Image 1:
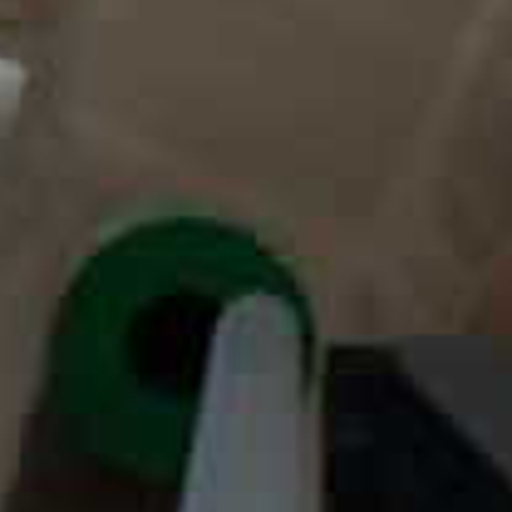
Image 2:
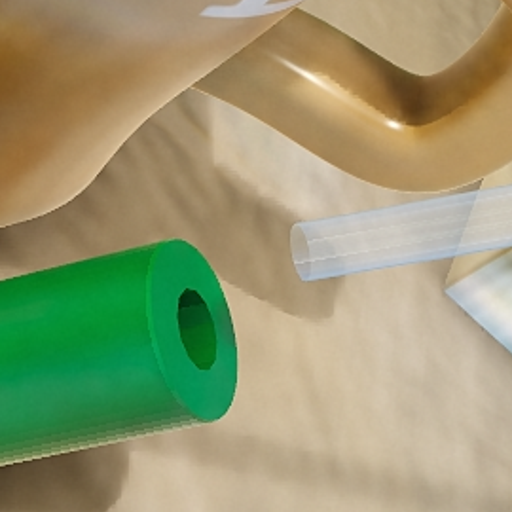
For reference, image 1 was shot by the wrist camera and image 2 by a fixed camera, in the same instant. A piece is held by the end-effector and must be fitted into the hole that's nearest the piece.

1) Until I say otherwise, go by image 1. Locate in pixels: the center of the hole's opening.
(183, 350)
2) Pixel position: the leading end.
(257, 333)
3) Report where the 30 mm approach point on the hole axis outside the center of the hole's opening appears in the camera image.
(191, 384)
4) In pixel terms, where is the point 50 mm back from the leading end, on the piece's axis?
(253, 405)
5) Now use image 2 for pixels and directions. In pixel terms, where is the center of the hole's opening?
(197, 329)
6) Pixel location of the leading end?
(300, 252)
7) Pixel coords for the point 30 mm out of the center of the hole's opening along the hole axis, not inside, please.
(400, 283)
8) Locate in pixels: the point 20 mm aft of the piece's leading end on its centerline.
(444, 227)
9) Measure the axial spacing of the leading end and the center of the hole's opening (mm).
17.9 mm
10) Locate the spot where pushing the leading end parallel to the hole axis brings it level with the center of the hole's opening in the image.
(180, 280)
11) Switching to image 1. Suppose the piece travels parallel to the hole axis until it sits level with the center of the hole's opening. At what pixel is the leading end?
(249, 316)
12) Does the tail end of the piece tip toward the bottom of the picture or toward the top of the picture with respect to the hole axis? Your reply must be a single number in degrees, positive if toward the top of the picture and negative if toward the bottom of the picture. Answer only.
-1
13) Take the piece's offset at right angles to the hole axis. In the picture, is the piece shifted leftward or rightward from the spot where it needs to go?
It's shifted rightward.
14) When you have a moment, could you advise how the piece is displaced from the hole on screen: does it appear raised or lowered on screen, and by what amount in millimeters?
Raised, 3.4 mm
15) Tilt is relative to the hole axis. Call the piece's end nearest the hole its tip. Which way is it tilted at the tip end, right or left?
right
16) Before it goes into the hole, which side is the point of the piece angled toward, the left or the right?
It's angled toward the right.
